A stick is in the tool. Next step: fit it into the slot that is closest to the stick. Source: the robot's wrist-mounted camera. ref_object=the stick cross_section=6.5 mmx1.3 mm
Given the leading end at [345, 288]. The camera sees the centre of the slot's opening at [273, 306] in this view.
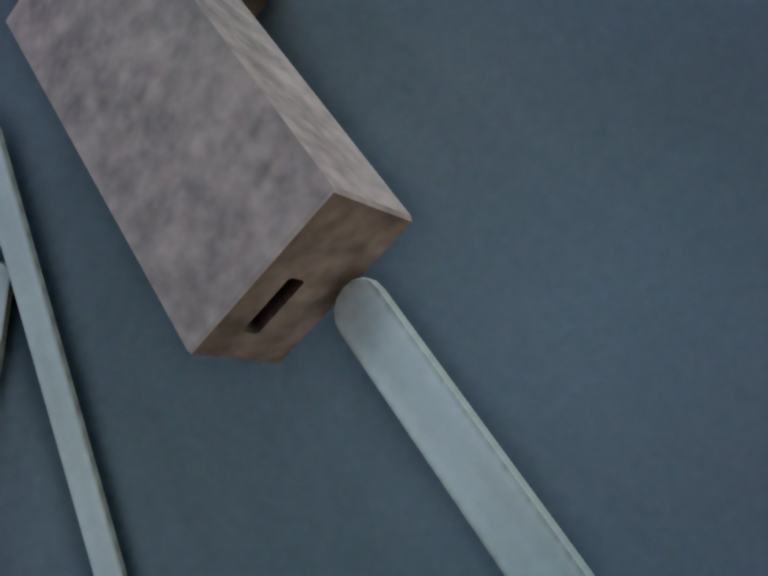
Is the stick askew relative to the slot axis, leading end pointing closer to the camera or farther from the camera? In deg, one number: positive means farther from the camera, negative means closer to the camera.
-1

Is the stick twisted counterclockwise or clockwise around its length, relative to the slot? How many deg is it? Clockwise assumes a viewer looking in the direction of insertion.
Counterclockwise, 8°

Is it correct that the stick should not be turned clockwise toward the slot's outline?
No

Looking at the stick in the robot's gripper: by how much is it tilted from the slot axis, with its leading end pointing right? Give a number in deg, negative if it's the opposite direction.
0

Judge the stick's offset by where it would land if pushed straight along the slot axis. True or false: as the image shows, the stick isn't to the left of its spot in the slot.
True

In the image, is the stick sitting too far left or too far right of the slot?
Right

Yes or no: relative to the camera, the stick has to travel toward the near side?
Yes

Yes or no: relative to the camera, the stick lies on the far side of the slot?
Yes

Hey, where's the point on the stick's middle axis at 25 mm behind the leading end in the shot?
[495, 500]

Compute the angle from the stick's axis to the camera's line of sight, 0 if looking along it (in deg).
62°

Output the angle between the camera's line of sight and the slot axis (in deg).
59°

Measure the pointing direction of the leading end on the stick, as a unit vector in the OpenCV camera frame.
[-0.53, -0.72, 0.45]

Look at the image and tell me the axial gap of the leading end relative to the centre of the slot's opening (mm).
0.9 mm

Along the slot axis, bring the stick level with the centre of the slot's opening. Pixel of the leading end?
[341, 281]
